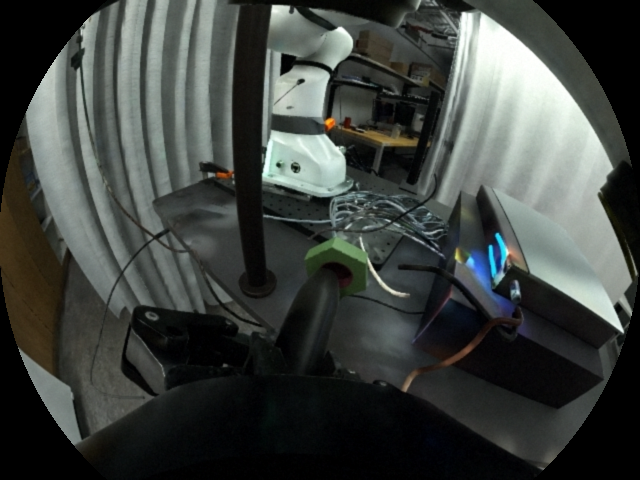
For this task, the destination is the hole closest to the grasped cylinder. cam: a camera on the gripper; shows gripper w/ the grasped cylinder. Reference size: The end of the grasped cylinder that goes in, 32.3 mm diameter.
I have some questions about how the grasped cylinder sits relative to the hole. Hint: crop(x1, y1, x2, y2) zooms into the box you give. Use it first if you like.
crop(270, 240, 420, 390)
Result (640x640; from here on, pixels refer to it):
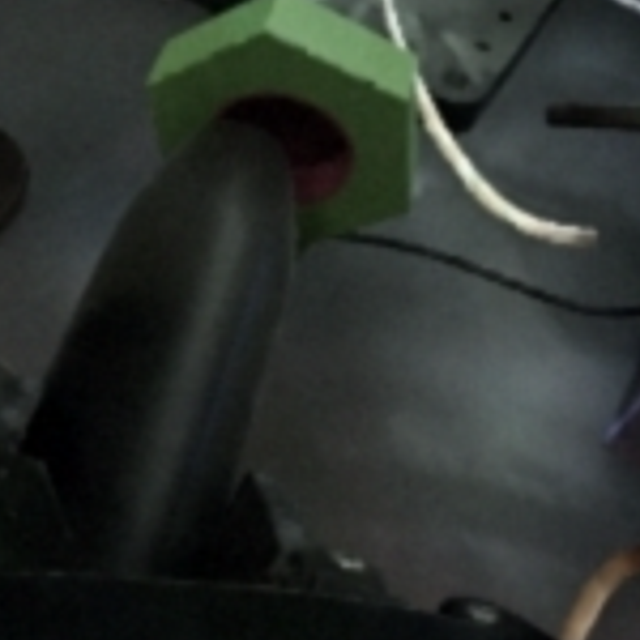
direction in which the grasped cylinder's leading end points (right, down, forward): [0.26, -0.54, 0.80]
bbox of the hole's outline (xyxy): [211, 96, 349, 202]

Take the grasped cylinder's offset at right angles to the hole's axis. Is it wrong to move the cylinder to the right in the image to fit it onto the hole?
No

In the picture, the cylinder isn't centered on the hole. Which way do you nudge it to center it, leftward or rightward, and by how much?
Rightward, 8.3 mm
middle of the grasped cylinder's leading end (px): (238,159)
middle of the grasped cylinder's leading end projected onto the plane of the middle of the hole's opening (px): (240,153)
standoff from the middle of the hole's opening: 2.0 mm

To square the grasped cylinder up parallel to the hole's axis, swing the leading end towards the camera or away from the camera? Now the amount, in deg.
1° towards
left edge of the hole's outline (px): (211,128)

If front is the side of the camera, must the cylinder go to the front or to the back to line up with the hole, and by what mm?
To the front, 4.5 mm.
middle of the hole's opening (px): (279,151)
